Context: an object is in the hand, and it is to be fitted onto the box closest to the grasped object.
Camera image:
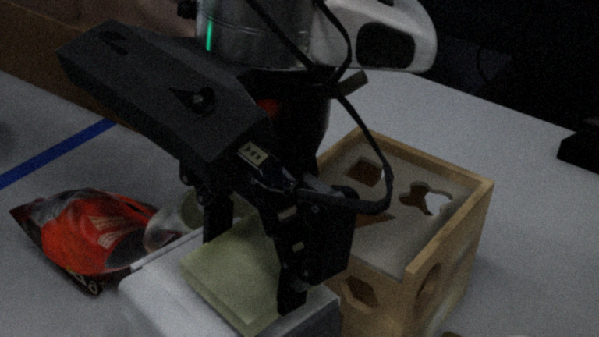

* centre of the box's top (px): [228, 285]
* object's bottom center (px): [256, 275]
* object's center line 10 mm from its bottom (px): [254, 266]
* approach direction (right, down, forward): [-0.03, 0.79, 0.61]
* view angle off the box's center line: 43.0°
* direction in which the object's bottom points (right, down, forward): [0.06, 0.76, 0.65]
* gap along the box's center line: 14 mm
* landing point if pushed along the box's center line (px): [256, 289]
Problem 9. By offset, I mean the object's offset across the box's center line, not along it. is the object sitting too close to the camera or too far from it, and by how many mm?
too close to the camera, 5 mm
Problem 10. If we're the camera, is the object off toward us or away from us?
toward us
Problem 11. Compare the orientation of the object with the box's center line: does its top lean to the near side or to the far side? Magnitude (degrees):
near side, 2.8°
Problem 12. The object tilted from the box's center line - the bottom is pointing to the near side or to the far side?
far side
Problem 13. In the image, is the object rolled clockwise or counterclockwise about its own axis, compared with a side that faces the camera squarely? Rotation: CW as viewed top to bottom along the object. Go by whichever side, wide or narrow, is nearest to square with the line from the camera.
counterclockwise
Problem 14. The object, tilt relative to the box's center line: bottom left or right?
right
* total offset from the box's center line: 20 mm
